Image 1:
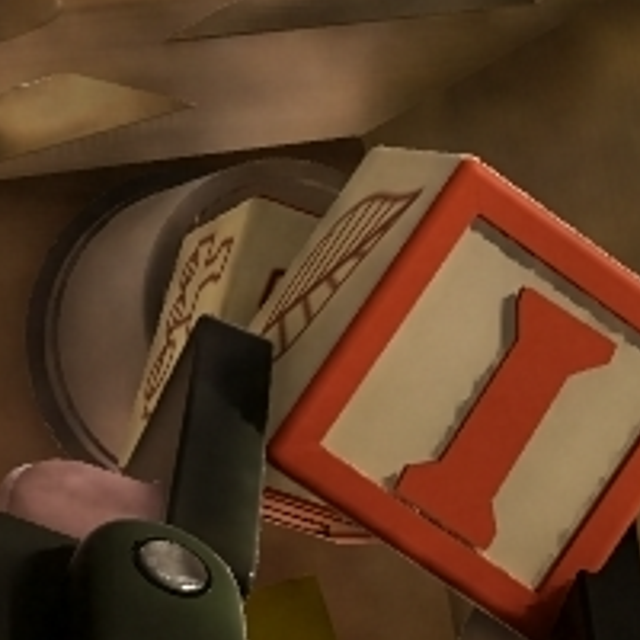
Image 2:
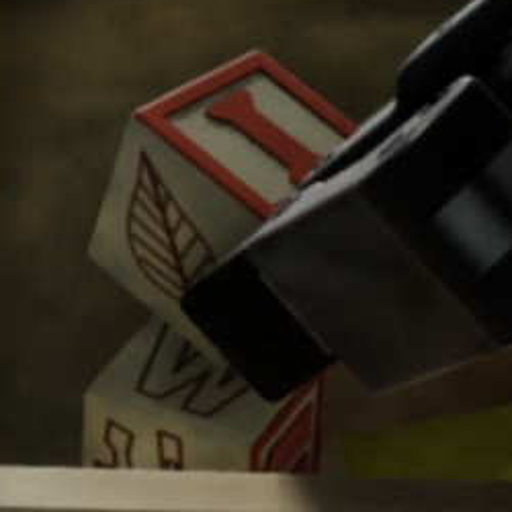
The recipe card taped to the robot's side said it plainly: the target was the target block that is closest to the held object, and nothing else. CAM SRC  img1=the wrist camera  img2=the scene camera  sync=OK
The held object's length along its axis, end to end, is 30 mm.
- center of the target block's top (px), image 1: (348, 368)
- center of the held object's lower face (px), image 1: (408, 356)
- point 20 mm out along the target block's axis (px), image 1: (418, 352)
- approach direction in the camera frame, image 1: [-0.28, 0.14, 0.95]
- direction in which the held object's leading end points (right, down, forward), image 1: [-0.18, -0.08, 0.98]
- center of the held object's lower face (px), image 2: (215, 277)
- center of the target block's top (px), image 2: (208, 368)
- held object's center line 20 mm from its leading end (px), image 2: (248, 183)
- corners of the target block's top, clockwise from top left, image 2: (164, 294), (333, 348), (254, 447), (80, 389)
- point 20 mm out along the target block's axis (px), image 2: (215, 265)
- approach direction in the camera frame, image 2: [-0.04, 0.83, 0.55]
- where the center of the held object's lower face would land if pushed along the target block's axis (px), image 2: (209, 369)
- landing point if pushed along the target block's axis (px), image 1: (346, 370)
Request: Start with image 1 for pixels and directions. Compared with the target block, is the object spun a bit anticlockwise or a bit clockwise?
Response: clockwise
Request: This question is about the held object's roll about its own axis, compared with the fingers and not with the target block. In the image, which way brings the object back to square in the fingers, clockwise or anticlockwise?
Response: anticlockwise
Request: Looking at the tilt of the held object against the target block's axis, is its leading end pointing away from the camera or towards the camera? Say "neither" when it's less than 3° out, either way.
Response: away
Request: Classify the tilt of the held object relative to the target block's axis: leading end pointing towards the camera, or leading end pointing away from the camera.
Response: away
